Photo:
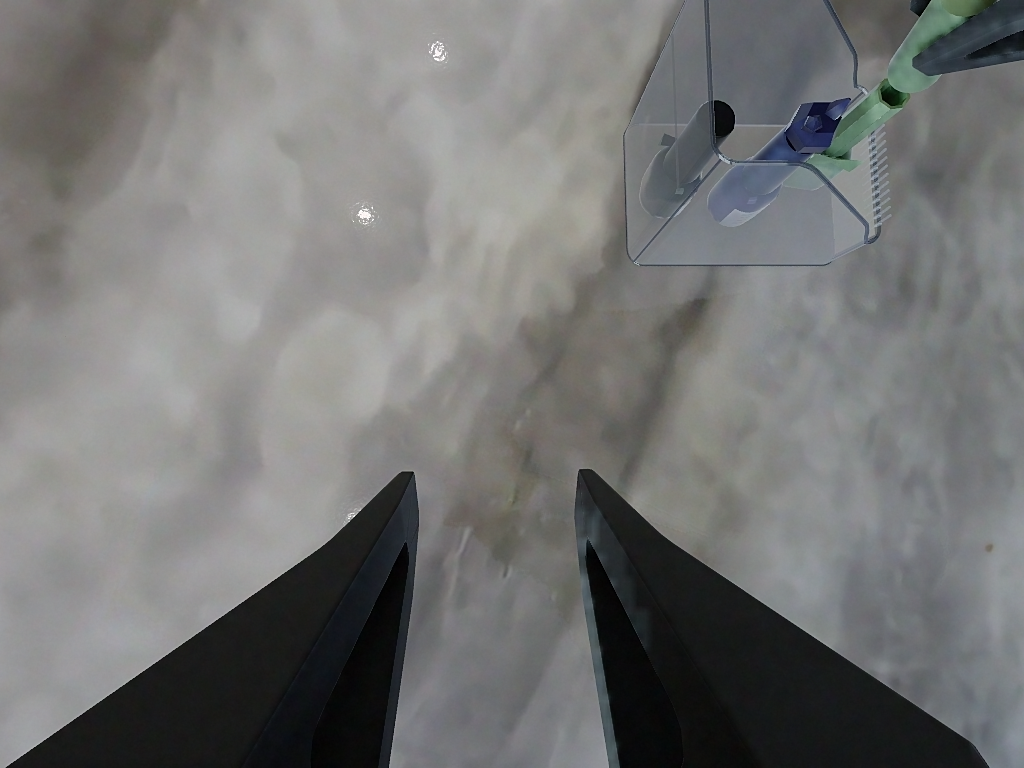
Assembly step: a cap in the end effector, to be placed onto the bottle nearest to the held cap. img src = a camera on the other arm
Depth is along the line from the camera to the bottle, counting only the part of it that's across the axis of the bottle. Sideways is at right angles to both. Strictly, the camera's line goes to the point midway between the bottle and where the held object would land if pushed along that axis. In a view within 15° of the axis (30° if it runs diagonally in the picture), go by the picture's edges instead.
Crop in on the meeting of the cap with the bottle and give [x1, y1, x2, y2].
[774, 0, 1024, 250]
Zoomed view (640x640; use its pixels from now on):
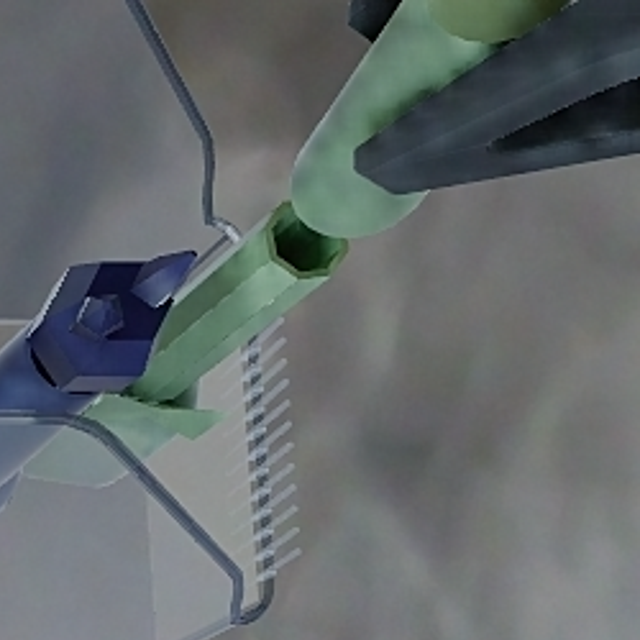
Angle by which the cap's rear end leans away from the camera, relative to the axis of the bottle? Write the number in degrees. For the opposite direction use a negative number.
-18
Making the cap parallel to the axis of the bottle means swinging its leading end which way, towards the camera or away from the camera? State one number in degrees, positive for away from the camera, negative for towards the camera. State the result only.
-18
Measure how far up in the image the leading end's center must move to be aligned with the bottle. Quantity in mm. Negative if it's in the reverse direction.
-2
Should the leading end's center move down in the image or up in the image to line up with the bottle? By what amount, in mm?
2 mm down
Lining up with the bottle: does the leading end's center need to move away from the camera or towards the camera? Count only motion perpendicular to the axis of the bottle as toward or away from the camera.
away
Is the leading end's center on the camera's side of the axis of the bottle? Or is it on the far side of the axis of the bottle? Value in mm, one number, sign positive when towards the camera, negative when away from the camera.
1
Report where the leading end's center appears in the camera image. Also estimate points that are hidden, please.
(358, 177)
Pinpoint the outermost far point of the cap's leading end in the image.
(412, 128)
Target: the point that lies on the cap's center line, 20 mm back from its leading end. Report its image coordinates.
(412, 103)
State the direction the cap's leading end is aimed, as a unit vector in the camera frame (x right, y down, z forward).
[0.31, 0.01, 0.95]
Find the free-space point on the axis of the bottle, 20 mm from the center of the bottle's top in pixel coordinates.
(397, 162)
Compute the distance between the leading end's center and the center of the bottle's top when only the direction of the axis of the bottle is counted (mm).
15
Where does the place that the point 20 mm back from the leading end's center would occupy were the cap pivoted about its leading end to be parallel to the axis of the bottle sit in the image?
(461, 91)
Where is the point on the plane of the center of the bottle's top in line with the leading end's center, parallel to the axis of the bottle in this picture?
(294, 232)
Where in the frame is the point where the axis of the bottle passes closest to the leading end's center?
(372, 183)
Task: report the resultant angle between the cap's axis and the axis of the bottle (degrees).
20
